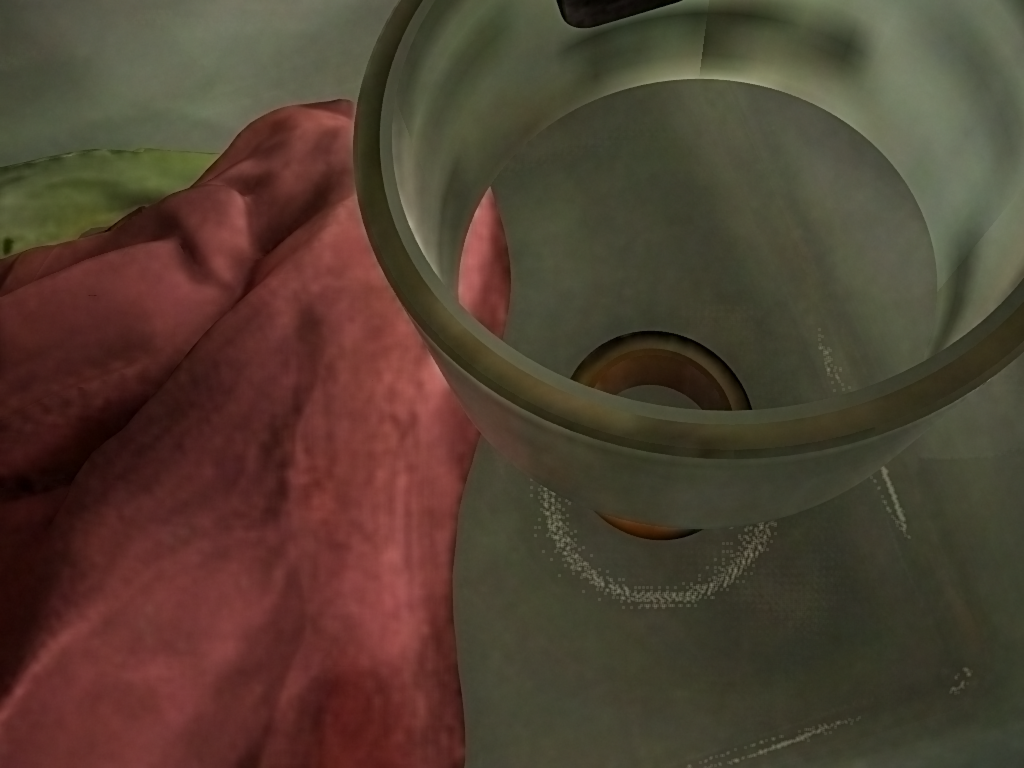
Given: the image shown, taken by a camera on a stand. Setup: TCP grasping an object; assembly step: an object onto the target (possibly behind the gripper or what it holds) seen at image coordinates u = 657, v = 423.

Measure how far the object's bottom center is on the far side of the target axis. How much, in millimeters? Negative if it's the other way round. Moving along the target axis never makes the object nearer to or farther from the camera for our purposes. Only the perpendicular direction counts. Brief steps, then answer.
Bottom at (689, 271), target at (657, 423)
Gap along the axis ≈ 65.5 mm
Pushed straight on, it lands at (672, 391)
Its miss has a component of 33.6 px farther from the camera
Scale that way ≈ 4.12 px/mm
Offset = 33.6 / 4.12 = 8.2 mm
So: +8.2

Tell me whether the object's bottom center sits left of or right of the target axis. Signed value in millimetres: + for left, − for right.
-2.3

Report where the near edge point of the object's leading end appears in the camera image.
(656, 534)

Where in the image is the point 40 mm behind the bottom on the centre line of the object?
(714, 127)

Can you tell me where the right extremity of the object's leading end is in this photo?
(972, 302)

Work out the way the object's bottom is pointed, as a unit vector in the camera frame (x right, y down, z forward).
[0.12, 0.32, 0.94]

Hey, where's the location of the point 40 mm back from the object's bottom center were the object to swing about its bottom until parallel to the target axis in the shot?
(711, 129)
